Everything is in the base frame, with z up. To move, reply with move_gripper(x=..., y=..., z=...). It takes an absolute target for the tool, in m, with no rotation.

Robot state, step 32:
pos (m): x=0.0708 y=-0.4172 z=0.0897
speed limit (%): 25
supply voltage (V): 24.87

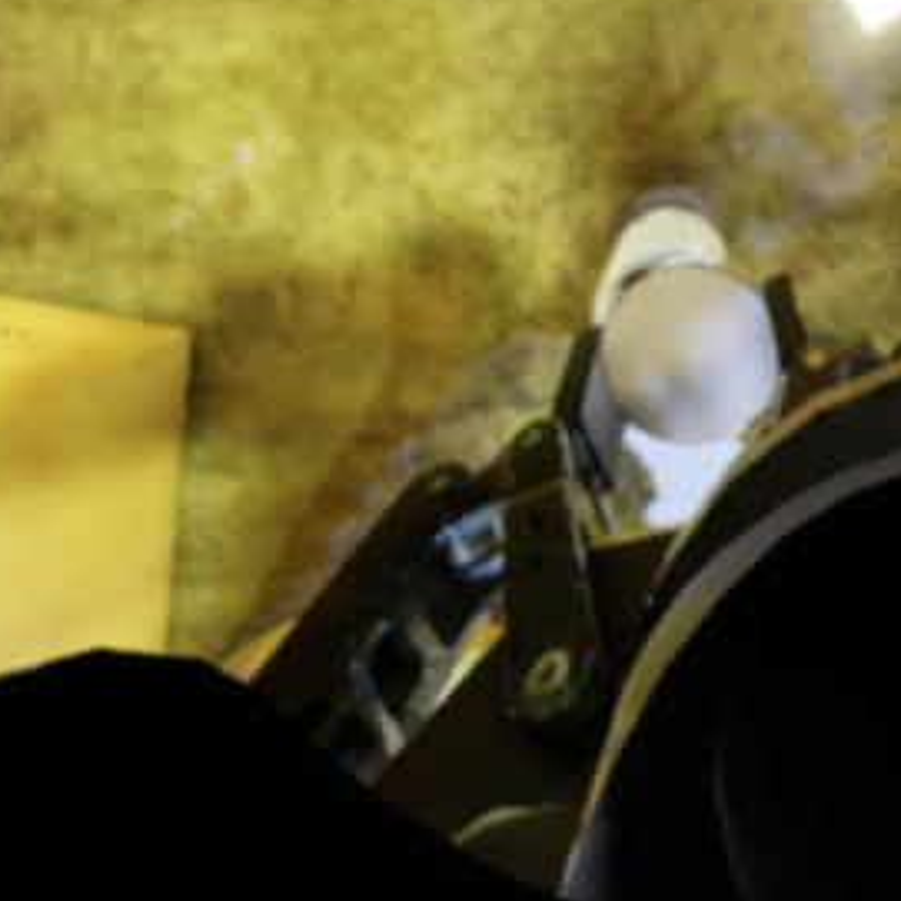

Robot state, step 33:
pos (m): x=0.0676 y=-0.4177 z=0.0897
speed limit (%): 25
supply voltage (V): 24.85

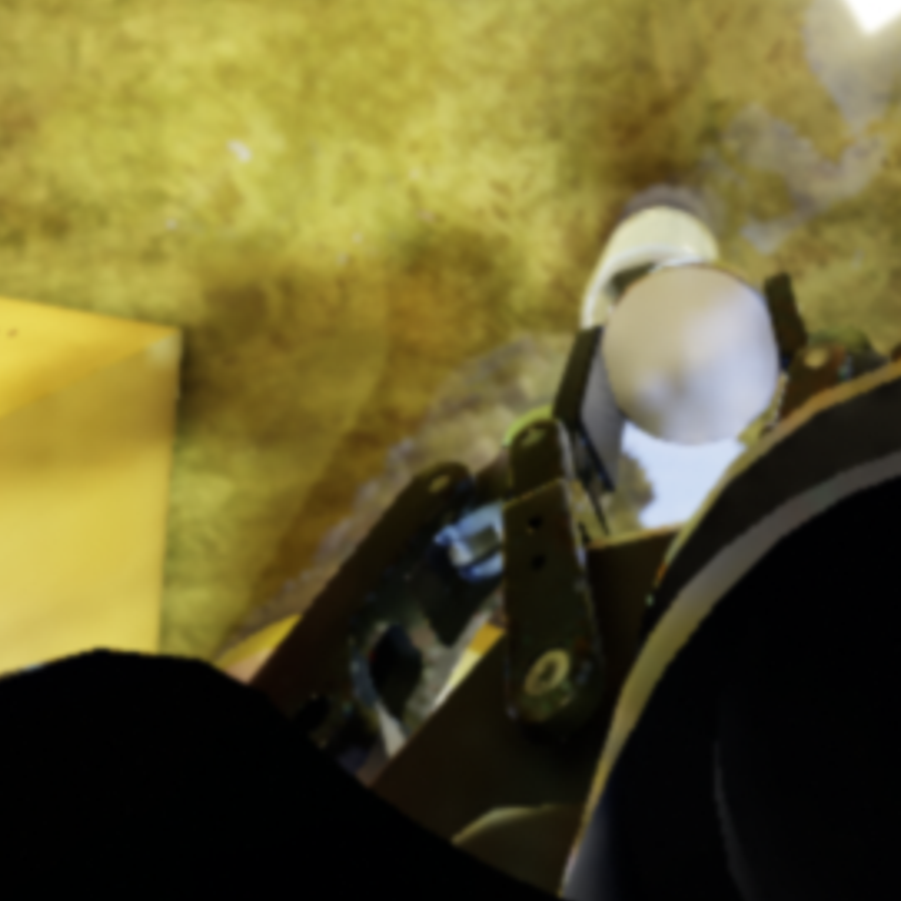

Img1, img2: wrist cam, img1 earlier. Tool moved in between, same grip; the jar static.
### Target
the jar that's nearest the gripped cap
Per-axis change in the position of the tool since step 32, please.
x=-0.0032 y=-0.0005 z=0.0000

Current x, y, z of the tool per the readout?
x=0.0676 y=-0.4177 z=0.0897

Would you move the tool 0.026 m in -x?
move_gripper(x=0.0416, y=-0.4177, z=0.0897)
